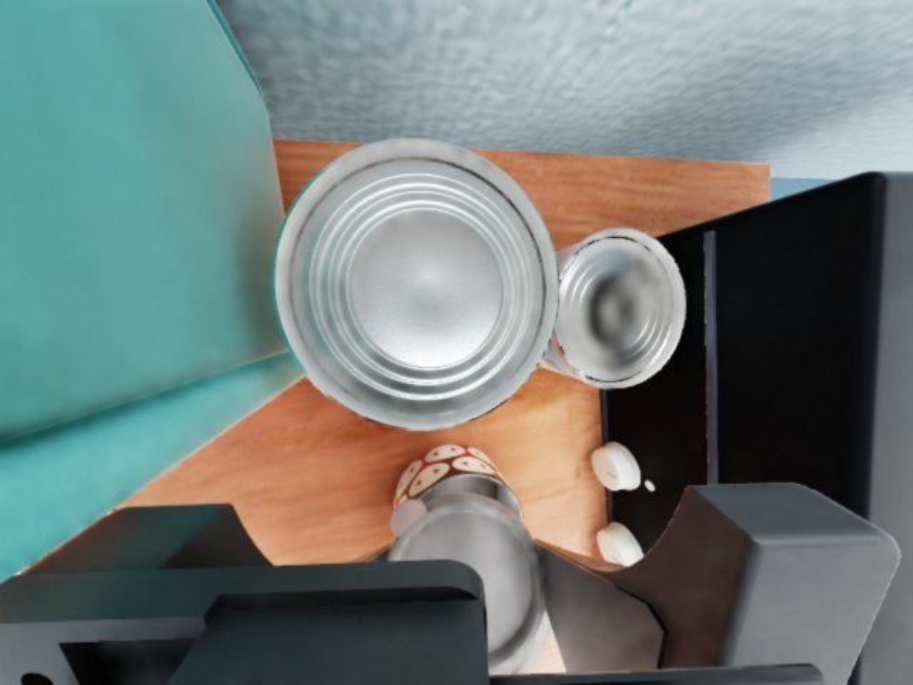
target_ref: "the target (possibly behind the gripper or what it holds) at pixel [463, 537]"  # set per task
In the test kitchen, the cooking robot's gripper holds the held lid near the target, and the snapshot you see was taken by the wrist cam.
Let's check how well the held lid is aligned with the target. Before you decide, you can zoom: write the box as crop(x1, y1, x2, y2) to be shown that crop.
crop(300, 345, 640, 685)
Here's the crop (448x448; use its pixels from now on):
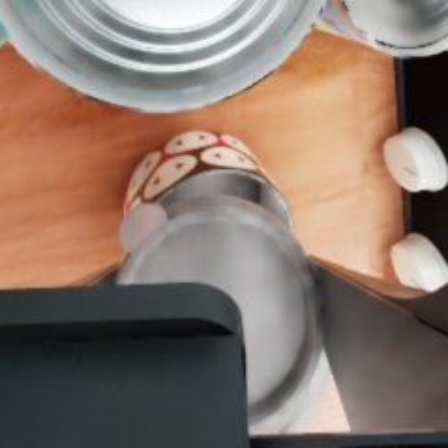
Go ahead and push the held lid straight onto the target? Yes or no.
No. Swing the held lid's rear end 11 degrees to the right and 14 degrees away from the viewer, pivoting on its leading end. Move the held lid 4.6 mm to the right and 5.9 mm toward the viewer. Then slide it straight on.
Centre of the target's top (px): (215, 252)
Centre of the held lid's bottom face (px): (215, 299)
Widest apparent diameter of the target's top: 184 px
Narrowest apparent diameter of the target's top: 151 px
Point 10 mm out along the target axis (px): (222, 275)
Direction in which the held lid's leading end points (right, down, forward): [0.01, 0.09, 1.00]
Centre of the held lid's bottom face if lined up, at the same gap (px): (223, 278)
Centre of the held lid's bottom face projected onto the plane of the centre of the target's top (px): (207, 272)
